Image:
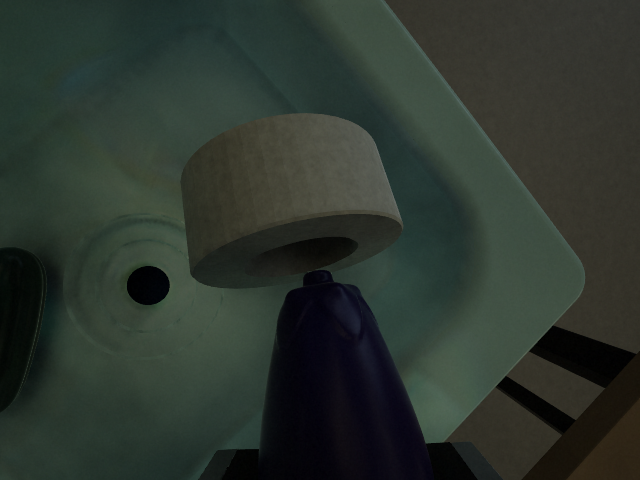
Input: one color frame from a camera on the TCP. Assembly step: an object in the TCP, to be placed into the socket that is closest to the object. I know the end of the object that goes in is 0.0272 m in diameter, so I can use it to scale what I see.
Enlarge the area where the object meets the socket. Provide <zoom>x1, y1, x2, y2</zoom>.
<zoom>130, 110, 500, 480</zoom>
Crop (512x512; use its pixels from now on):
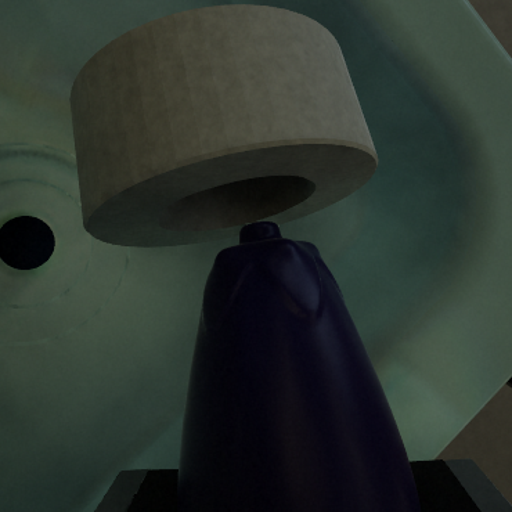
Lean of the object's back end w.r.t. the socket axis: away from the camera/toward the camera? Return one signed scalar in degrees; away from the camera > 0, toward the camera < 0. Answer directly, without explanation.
2
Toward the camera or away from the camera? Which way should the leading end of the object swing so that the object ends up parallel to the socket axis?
Away
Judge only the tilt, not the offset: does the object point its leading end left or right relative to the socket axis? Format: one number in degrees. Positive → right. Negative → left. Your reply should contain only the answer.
5
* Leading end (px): (258, 222)
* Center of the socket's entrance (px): (237, 207)
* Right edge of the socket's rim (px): (315, 188)
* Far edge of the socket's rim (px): (243, 224)
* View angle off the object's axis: 80°
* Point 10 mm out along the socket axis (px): (250, 260)
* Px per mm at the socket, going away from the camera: 1.4
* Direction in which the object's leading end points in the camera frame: [-0.14, -0.95, 0.27]
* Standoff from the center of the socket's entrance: 0.0038 m
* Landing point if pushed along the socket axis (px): (253, 202)
